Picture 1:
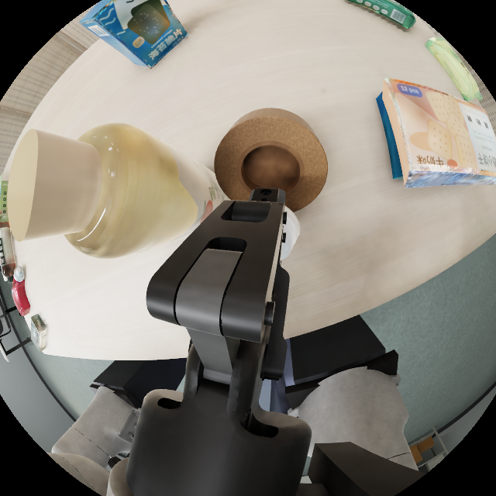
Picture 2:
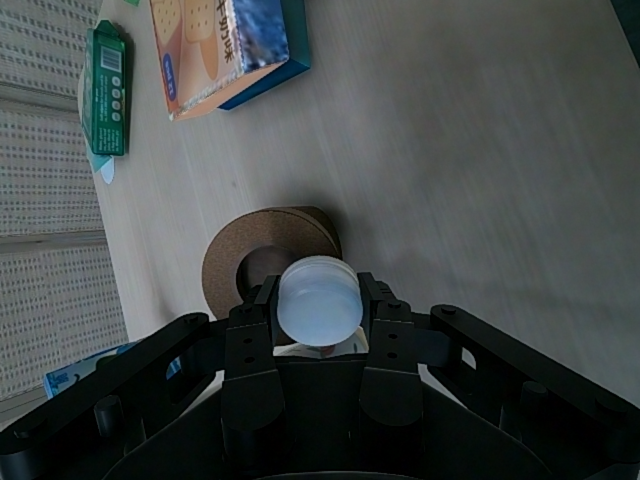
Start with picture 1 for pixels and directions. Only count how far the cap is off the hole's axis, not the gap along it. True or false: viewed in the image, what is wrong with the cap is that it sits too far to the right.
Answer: True
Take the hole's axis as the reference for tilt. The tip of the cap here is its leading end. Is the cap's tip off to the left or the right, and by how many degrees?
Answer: The right, 19°
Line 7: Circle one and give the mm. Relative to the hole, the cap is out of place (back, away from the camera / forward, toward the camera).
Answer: Back, away from the camera, 28 mm
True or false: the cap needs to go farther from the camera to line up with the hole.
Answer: False
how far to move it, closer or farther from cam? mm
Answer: closer, 28 mm
